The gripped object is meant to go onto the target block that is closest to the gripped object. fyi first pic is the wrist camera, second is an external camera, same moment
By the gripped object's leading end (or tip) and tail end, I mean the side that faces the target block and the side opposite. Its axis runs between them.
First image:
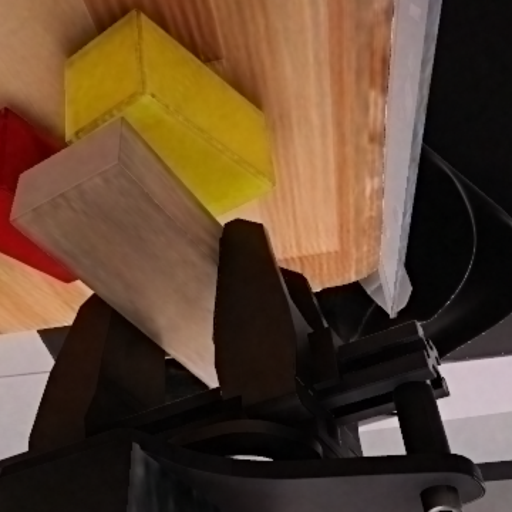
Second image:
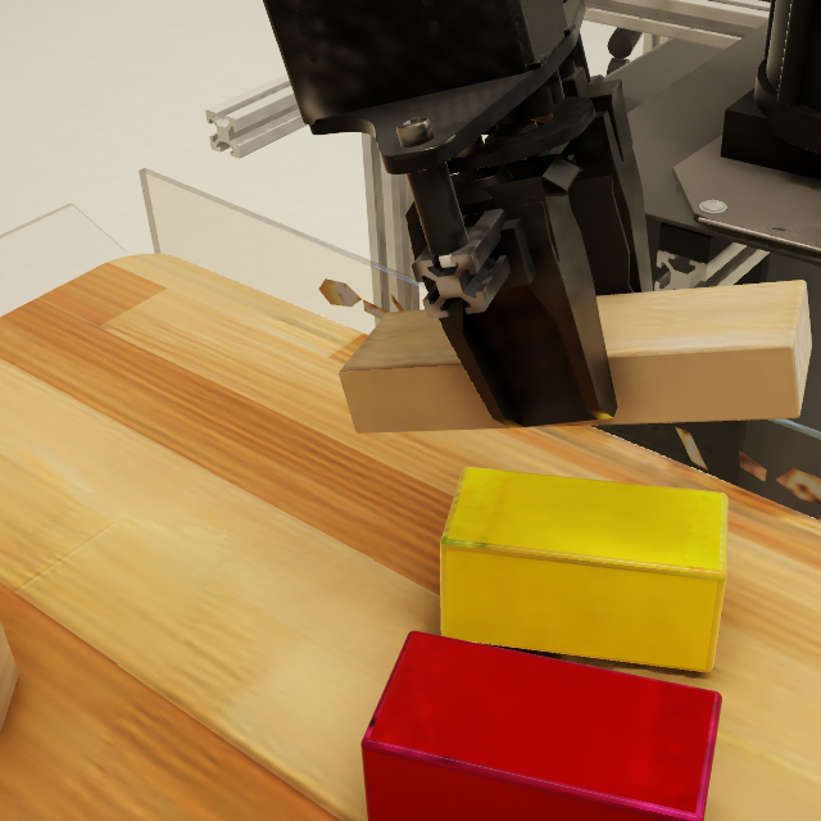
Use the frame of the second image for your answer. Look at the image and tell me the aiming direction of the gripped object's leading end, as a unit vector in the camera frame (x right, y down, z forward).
[0.23, 0.87, 0.44]

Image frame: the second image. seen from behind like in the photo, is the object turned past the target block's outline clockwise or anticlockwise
clockwise

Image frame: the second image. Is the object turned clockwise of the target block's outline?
Yes.

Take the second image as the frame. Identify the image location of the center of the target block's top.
(586, 515)

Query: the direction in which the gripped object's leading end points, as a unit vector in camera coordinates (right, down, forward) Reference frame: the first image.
[0.02, -0.72, 0.69]

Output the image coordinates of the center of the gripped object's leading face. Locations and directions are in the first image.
(185, 260)

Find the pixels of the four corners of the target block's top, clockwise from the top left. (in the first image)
(62, 144), (143, 92), (280, 190), (203, 225)

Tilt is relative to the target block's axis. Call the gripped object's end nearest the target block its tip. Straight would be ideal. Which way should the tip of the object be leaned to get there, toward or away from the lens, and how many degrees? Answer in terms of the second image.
Away from the lens, 7°

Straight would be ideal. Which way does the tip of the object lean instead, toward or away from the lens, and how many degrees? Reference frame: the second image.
Toward the lens, 7°

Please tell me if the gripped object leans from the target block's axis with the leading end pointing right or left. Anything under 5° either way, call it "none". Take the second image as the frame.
right

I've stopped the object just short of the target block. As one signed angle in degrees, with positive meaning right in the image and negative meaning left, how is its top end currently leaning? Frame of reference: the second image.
-12°

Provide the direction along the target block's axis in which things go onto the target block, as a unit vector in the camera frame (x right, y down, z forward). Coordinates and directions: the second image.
[0.05, 0.81, 0.58]

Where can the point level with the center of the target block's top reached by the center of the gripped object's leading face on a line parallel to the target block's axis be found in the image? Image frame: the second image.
(573, 506)

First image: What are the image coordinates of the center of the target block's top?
(178, 169)

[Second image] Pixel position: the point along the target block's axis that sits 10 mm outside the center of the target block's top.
(588, 479)

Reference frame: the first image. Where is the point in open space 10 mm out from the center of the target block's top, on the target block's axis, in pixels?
(180, 199)

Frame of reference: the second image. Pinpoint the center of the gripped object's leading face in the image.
(577, 392)

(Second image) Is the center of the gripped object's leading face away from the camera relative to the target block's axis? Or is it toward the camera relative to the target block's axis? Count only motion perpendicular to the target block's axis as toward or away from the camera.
away

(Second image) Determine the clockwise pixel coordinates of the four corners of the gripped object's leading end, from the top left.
(401, 371), (812, 348), (800, 419), (355, 434)

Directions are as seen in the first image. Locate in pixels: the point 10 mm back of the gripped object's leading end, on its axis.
(186, 292)

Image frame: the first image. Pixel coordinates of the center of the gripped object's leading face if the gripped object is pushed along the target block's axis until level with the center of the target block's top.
(177, 160)

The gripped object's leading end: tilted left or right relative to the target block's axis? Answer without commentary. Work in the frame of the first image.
right

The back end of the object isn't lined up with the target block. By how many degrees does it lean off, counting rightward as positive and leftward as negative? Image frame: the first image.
-3°

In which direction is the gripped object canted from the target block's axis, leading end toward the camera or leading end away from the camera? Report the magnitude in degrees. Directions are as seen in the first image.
away, 14°

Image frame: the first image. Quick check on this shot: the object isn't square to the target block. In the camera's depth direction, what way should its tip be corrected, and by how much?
Toward the camera, 14°
